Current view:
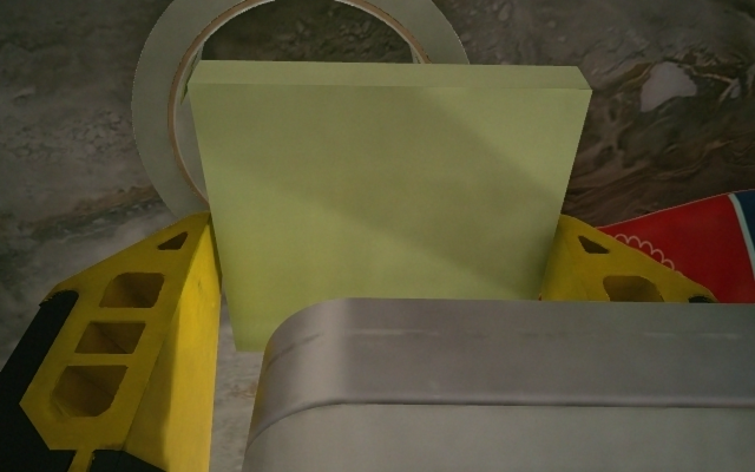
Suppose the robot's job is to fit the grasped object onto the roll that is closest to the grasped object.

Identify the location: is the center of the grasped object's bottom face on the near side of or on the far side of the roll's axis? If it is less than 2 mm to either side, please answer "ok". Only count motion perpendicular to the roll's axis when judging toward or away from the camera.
Far side
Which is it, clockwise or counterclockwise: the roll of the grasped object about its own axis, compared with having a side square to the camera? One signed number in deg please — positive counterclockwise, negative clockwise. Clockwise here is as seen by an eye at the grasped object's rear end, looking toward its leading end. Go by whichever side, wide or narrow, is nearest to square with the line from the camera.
-3
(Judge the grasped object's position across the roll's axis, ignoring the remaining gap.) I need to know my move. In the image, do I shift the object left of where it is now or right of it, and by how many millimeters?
Left of it, 17 mm
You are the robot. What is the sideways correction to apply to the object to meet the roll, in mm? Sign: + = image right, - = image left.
-17 mm
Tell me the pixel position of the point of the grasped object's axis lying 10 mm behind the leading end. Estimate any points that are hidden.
[385, 238]
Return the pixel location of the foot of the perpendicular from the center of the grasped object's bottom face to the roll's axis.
[311, 201]
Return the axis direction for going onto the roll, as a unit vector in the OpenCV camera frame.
[-0.10, -0.52, 0.85]
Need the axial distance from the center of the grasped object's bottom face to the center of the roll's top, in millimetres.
41
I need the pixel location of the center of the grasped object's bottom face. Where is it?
[384, 211]
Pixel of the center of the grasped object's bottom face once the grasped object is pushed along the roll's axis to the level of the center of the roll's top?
[369, 143]
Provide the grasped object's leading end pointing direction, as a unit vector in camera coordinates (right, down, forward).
[-0.01, -0.63, 0.77]
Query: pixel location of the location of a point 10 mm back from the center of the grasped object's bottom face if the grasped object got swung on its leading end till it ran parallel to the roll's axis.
[389, 233]
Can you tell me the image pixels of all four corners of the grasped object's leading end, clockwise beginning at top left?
[199, 59], [577, 65], [516, 320], [243, 318]
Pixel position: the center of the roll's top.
[310, 133]
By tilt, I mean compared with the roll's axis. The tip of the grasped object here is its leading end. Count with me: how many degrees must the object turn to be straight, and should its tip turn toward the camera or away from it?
7 degrees, away from the camera.
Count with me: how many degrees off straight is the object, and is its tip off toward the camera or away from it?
7 degrees, toward the camera.
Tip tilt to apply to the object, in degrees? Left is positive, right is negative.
+6°
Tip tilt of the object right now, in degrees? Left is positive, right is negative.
-6°
